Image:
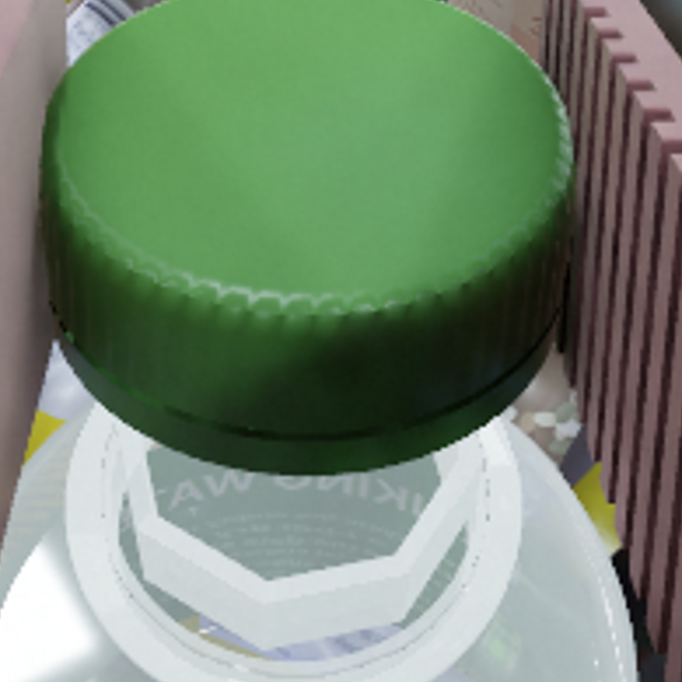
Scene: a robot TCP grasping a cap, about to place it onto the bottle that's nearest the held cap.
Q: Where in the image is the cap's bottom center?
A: [304, 281]
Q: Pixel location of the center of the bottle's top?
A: [296, 429]
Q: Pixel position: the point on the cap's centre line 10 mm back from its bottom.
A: [307, 144]
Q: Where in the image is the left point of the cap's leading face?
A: [49, 275]
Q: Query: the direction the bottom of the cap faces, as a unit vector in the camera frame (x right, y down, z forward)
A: [-0.02, 0.70, 0.72]
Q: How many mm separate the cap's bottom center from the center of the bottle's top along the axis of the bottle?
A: 14.9 mm
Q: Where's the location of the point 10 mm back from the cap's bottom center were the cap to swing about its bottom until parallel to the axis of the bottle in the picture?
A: [308, 180]
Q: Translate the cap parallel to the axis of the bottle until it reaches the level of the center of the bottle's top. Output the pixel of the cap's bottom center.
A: [300, 403]
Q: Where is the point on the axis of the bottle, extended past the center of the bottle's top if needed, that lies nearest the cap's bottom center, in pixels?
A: [300, 309]
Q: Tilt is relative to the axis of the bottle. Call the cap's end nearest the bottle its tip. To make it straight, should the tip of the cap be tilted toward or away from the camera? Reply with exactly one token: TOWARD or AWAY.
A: AWAY
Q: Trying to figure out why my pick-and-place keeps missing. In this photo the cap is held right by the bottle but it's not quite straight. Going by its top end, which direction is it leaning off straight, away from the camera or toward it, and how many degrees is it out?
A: Away from the camera, 15°
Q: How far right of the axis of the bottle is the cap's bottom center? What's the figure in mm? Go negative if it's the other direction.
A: +0.2
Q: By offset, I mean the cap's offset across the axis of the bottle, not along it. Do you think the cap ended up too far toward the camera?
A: No
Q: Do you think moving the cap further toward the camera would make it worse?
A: No
